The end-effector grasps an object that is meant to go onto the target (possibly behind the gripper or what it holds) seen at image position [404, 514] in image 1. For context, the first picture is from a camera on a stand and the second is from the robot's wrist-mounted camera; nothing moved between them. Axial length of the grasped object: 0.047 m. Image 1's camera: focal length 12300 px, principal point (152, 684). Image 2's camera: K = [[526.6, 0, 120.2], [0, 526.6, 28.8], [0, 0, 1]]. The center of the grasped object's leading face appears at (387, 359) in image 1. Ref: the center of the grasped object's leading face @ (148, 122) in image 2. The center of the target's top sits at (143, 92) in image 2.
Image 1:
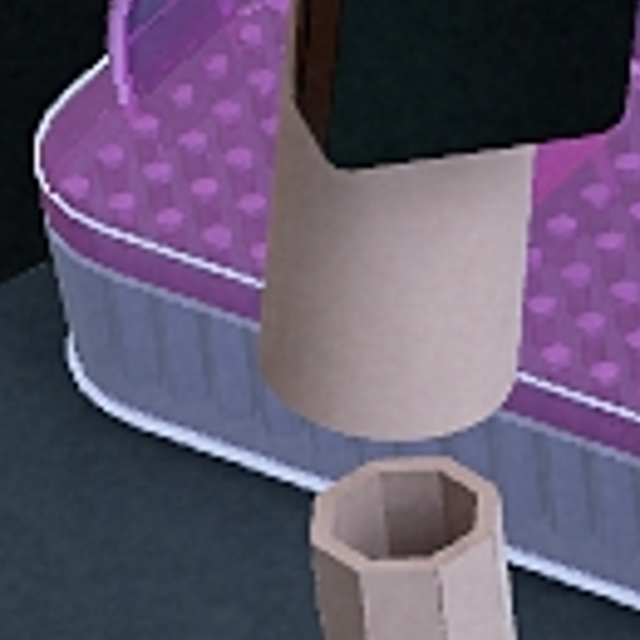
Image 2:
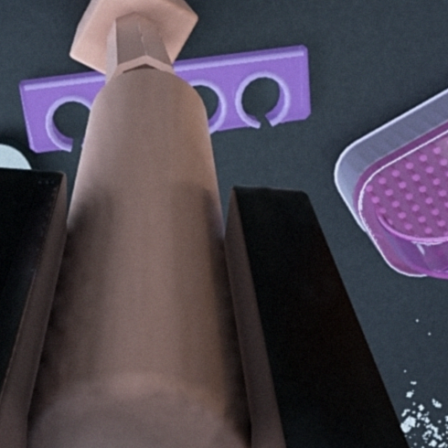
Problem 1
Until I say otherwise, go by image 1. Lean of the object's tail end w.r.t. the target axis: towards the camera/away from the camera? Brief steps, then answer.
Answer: If it were straight, the object would be seen about 54° from end-on
It's seen about 52° from end-on
Its tail end leans 54 - 52 = 2° towards the camera, so its leading end points away from the camera
Answer: towards
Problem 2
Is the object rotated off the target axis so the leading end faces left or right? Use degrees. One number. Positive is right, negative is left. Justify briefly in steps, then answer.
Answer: Leading end at (387, 359)
10 mm back along its center line: (397, 243)
If it were straight, that would be at (373, 242)
The difference has a component of 23.5 px right
At about 14.59 px/mm, that's 23.5 / 14.59 = 1.6 mm
Its tail end leans asin(1.6 / 10) = 9° that way, so its leading end points left
Answer: -9
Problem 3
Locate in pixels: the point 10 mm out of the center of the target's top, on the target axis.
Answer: (390, 399)
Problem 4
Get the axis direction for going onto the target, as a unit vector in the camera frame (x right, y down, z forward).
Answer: [0.11, 0.78, 0.61]
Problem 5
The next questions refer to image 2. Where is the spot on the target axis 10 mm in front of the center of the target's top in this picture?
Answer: (147, 113)
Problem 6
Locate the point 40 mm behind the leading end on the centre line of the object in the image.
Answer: (140, 372)
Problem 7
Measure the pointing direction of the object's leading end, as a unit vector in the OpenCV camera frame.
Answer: [0.06, -0.35, 0.93]
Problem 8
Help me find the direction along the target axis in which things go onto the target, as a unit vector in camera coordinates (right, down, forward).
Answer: [-0.02, -0.21, 0.98]
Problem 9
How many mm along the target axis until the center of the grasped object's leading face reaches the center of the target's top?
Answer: 13.5 mm
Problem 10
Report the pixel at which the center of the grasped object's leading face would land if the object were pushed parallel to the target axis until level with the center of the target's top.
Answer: (142, 93)
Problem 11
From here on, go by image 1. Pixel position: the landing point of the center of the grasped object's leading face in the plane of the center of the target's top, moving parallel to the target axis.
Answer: (406, 515)
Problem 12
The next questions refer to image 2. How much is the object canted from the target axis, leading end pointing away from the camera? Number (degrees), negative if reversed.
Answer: -7
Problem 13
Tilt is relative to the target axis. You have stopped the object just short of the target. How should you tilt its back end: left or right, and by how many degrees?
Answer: Right, 6°
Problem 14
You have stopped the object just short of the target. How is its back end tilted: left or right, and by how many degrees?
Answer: Left, 6°
